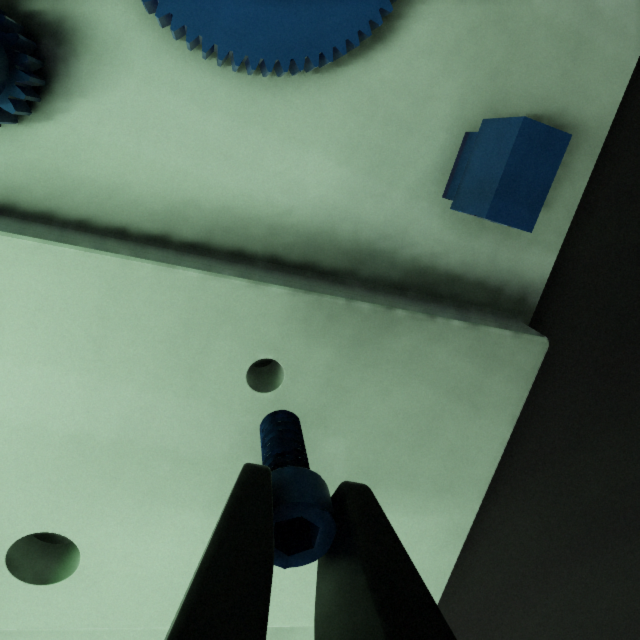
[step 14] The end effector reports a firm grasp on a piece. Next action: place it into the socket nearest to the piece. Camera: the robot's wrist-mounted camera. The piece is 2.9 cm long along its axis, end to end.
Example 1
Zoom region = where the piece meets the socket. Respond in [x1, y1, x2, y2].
[120, 290, 370, 540]
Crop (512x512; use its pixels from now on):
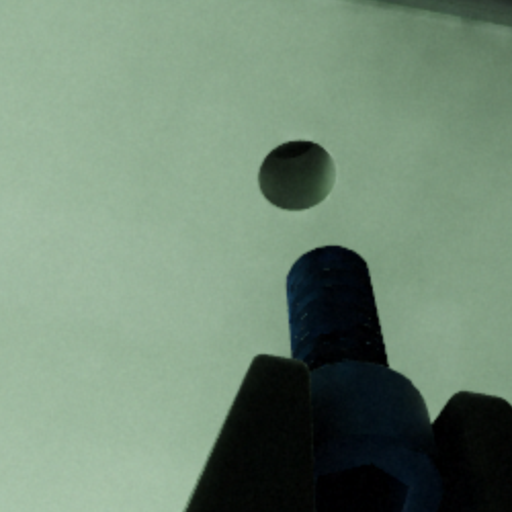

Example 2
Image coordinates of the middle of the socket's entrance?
(298, 176)

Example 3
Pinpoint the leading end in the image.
(327, 277)

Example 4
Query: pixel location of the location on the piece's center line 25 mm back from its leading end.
(352, 469)

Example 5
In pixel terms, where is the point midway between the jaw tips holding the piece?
(345, 409)

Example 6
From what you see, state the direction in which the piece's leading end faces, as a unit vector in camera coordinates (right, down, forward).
[-0.15, -0.37, 0.92]

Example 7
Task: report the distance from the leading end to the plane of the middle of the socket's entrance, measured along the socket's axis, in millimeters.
22.5 mm

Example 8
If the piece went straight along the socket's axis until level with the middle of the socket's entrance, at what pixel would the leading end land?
(301, 173)

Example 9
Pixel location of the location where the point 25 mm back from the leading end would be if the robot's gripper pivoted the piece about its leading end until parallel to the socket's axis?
(374, 462)

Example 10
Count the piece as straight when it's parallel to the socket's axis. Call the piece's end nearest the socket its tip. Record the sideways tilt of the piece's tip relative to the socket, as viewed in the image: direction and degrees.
Right, 4°
